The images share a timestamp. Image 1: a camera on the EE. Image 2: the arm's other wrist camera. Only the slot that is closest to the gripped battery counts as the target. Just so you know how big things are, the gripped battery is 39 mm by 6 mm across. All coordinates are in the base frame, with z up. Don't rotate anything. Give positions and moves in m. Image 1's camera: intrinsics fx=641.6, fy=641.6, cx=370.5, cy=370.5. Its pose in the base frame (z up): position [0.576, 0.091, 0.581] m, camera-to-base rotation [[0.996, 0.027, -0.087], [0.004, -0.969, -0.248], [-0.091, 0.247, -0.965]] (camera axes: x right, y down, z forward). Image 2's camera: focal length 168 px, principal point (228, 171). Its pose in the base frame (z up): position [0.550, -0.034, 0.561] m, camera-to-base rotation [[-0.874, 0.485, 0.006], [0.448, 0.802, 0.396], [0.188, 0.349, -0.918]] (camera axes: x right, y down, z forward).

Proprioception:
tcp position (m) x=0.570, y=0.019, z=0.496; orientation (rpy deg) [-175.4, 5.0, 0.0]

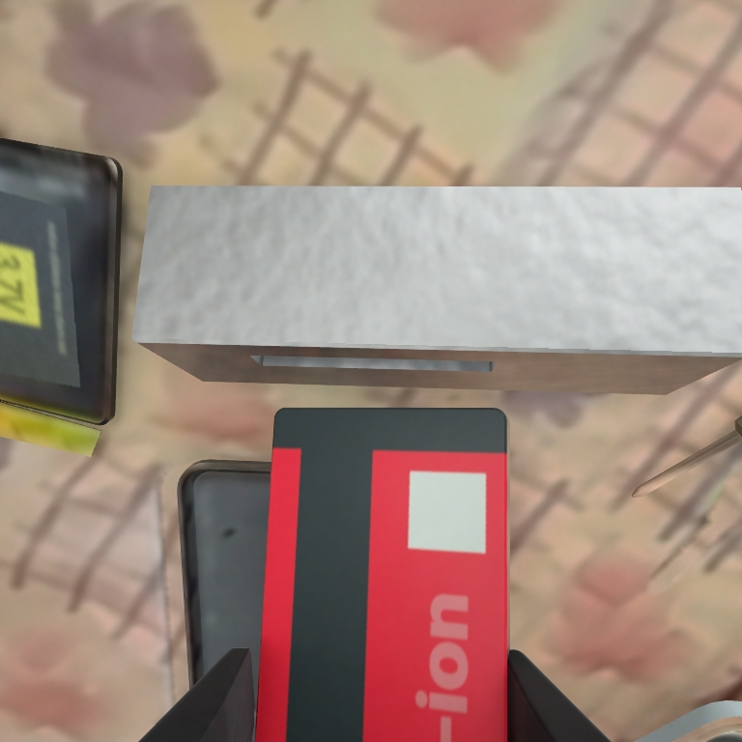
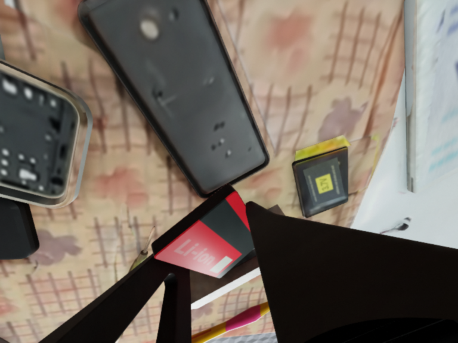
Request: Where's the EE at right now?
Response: x=0.570, y=0.019, z=0.496
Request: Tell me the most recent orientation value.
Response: [-175.4, 5.0, 0.0]
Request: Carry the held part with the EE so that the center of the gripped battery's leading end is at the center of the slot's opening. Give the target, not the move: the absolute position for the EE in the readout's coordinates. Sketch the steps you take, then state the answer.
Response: Now at x=0.570, y=0.019, z=0.496
Move by x=-0.003, y=0.007, z=-0.004
x: 0.570 - 0.003 = 0.567
y: 0.019 + 0.007 = 0.026
z: 0.496 - 0.004 = 0.492
Final answer: x=0.567, y=0.026, z=0.492
